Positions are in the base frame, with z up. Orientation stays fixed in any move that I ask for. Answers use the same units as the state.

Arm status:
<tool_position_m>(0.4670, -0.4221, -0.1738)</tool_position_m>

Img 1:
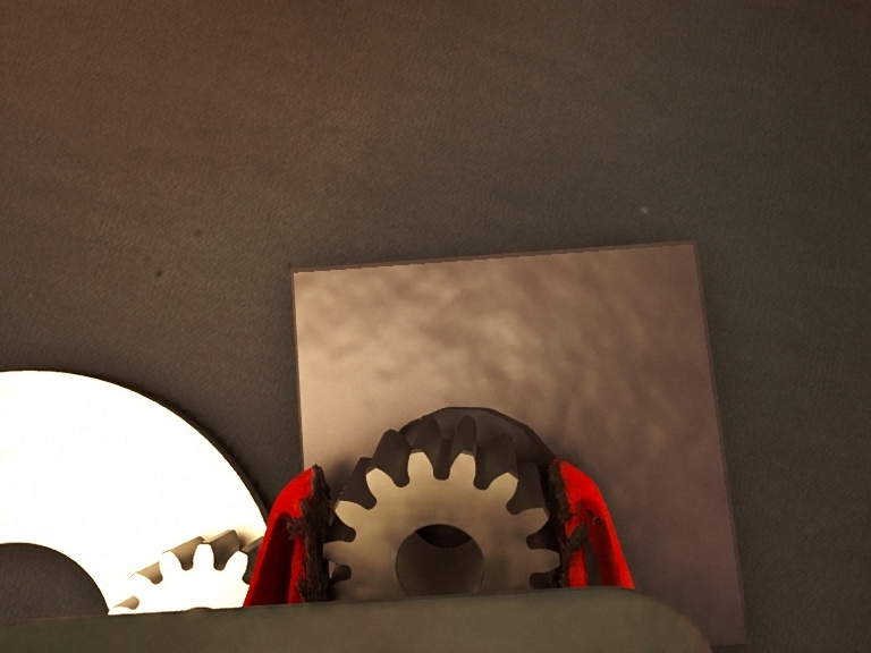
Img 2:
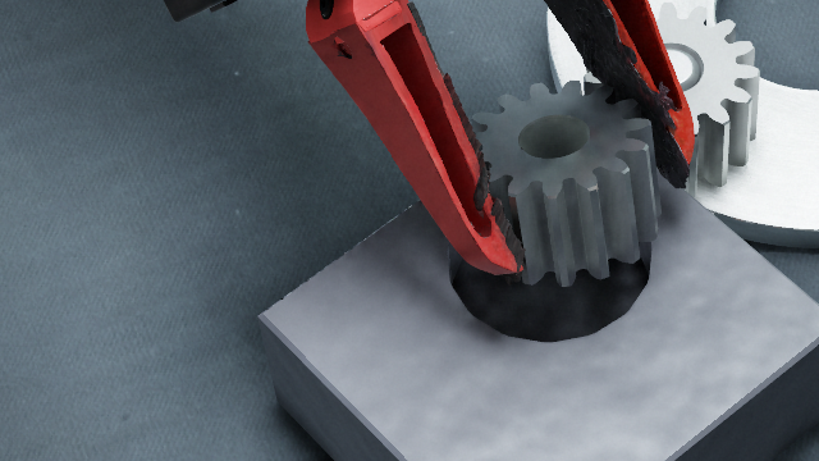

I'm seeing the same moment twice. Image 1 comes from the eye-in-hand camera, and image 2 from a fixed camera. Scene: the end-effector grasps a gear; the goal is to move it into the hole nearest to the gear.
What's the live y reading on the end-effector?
-0.4221
